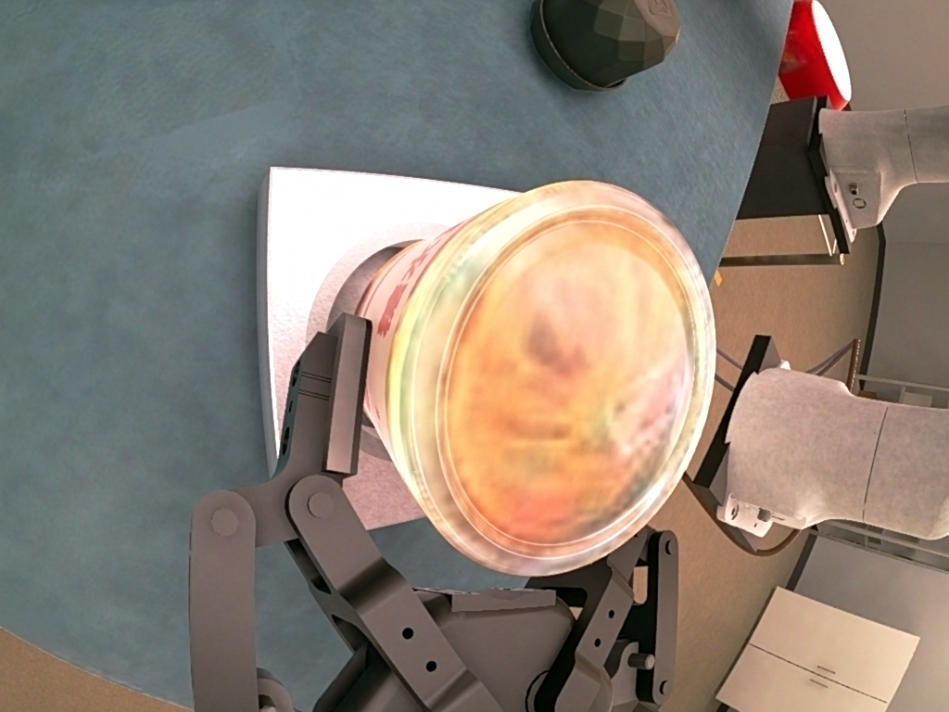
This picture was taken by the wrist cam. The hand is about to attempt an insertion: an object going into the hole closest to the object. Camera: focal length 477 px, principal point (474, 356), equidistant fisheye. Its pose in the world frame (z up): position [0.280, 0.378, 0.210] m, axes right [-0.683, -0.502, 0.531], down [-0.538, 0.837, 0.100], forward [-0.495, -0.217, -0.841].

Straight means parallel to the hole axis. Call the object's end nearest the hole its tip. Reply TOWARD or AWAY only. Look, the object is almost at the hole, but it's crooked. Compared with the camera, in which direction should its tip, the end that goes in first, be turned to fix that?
TOWARD
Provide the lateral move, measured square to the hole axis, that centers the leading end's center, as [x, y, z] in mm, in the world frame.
[-7.0, -2.4, 0.0]
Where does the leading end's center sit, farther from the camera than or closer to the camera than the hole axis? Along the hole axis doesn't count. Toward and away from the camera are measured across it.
Closer
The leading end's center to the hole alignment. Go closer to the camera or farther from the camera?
Farther
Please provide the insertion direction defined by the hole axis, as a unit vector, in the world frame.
[0.00, 0.00, -1.00]
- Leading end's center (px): (457, 347)
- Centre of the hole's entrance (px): (427, 344)
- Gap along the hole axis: 36.8 mm
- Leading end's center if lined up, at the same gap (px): (476, 353)
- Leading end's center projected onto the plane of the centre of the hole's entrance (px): (411, 339)
